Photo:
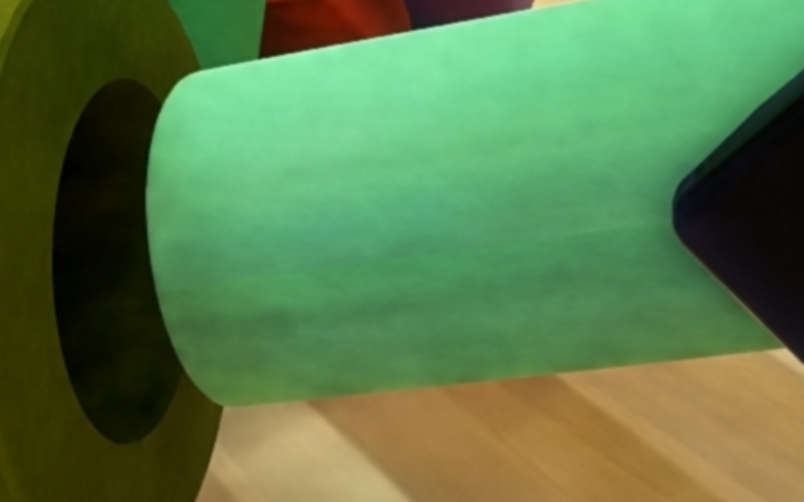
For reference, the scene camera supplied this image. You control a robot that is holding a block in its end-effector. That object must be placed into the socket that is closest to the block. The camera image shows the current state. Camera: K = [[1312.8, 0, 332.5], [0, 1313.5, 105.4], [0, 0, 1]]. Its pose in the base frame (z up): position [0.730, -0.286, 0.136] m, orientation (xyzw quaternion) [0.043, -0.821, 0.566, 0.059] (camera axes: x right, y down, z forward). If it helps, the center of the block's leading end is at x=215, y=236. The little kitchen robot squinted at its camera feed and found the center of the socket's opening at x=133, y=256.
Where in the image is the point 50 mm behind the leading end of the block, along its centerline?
x=674, y=167
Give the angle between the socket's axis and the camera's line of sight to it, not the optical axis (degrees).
66°
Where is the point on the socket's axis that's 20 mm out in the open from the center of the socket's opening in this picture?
x=307, y=248
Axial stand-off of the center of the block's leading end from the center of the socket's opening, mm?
8.7 mm
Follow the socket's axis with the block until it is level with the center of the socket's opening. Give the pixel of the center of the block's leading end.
x=142, y=240
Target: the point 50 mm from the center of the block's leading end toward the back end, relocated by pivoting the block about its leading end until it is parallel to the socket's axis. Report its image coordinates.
x=680, y=212
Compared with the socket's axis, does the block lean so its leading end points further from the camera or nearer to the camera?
Further
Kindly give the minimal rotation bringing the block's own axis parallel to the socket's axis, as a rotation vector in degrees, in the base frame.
[-1, -6, 0]
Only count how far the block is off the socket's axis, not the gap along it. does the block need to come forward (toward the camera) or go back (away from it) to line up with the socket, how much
forward, 2.5 mm
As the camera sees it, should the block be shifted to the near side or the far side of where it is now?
the near side
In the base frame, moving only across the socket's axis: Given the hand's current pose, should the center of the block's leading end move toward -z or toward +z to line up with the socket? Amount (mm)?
-z, 0.6 mm
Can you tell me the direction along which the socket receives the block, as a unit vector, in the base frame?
[0.93, -0.21, -0.30]
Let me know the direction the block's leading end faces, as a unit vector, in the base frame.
[0.90, -0.21, -0.39]
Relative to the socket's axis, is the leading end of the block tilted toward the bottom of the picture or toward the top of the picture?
Down
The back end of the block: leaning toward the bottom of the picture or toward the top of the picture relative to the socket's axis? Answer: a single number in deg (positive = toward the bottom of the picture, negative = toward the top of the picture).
-5
